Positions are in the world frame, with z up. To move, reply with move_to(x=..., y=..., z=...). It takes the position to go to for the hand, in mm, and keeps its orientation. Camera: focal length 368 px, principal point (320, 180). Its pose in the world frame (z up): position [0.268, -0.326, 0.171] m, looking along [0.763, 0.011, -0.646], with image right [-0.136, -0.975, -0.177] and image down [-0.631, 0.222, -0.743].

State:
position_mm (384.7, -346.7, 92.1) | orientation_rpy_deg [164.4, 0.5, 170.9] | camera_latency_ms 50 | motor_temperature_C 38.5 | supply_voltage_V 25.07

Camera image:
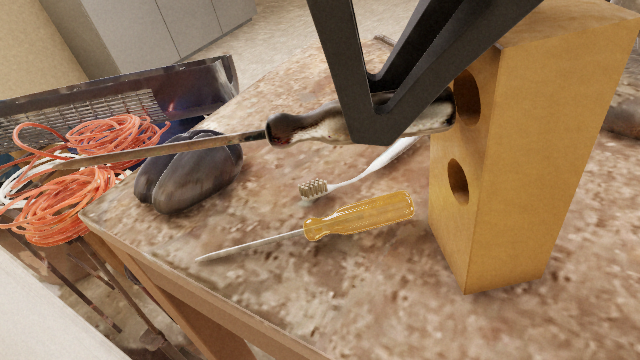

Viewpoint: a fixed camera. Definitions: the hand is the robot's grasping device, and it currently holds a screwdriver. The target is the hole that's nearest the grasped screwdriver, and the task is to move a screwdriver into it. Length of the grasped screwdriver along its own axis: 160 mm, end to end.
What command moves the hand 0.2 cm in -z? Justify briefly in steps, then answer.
Now at (384.7, -346.7, 92.1)
Move by (0.0, 0.0, -2.0)
x: 384.7 + 0.0 = 384.7
y: -346.7 + 0.0 = -346.7
z: 92.1 - 2.0 = 90.1
=> move_to(x=384.7, y=-346.7, z=90.1)
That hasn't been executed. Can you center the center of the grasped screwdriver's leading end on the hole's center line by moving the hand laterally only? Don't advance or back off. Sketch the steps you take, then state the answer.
Now at (384.7, -346.7, 92.1)
Move by (-3.9, 0.0, 4.6)
x: 384.7 - 3.9 = 380.8
y: -346.7 + 0.0 = -346.7
z: 92.1 + 4.6 = 96.7
=> move_to(x=380.8, y=-346.7, z=96.7)
